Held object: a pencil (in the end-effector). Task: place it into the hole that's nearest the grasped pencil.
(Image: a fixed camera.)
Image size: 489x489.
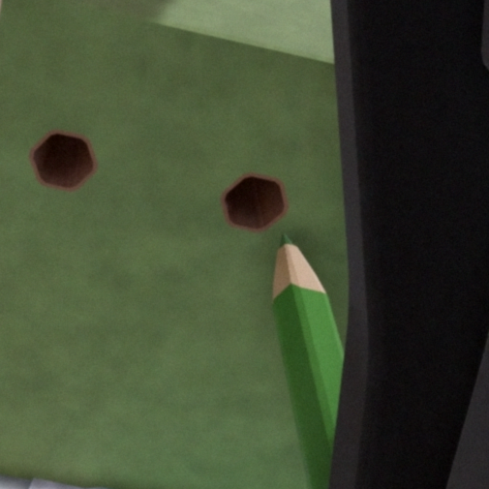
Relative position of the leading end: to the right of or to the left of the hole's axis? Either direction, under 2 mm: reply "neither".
right

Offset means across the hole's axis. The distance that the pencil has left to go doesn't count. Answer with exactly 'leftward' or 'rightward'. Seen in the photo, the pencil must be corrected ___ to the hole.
leftward

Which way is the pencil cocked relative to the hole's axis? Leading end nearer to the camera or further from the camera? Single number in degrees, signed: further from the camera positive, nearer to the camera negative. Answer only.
1

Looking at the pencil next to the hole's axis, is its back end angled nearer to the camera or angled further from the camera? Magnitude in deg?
1° nearer

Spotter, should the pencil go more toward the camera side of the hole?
Yes

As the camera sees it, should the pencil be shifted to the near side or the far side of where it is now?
the near side

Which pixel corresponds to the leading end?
x=283, y=235

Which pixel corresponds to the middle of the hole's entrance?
x=254, y=203

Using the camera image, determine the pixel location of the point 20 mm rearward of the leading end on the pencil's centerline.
x=301, y=309

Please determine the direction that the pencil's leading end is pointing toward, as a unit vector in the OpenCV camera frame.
[0.08, -0.53, 0.85]

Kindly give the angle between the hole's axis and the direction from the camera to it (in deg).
30

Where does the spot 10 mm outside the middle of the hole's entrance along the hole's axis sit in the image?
x=261, y=237

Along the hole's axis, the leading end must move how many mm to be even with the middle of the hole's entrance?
2.0 mm

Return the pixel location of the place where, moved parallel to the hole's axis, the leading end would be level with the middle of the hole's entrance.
x=282, y=228

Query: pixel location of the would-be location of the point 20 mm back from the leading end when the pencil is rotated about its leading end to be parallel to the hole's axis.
x=301, y=312

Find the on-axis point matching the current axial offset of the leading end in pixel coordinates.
x=255, y=209

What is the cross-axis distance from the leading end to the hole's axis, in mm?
6.3

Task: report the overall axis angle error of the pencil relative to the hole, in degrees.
1
